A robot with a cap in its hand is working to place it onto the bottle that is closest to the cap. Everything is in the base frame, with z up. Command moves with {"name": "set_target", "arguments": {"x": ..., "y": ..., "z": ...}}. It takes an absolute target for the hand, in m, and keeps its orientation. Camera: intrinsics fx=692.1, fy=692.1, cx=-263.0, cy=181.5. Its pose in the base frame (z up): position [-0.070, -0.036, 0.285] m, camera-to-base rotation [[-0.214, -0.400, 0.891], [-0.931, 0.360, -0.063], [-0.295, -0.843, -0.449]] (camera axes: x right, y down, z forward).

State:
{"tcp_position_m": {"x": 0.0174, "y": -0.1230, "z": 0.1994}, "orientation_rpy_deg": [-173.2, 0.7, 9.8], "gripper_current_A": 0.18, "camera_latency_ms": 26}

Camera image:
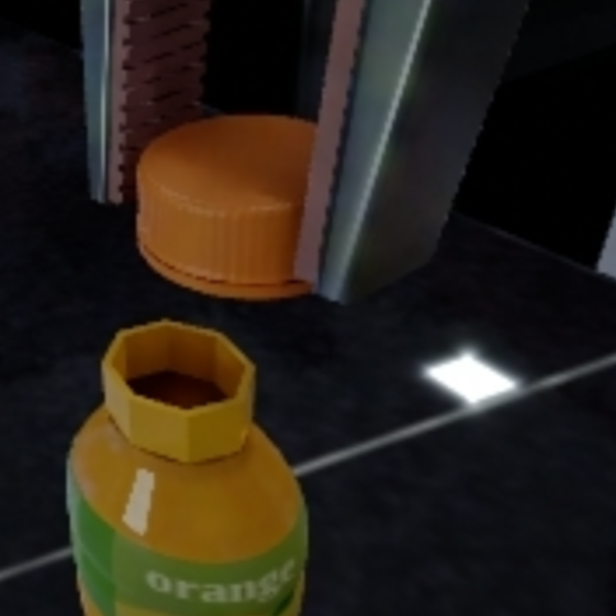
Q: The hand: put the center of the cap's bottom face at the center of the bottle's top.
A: {"name": "set_target", "arguments": {"x": 0.0231, "y": -0.1144, "z": 0.1673}}
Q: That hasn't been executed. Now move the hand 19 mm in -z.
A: {"name": "set_target", "arguments": {"x": 0.0174, "y": -0.1230, "z": 0.1804}}
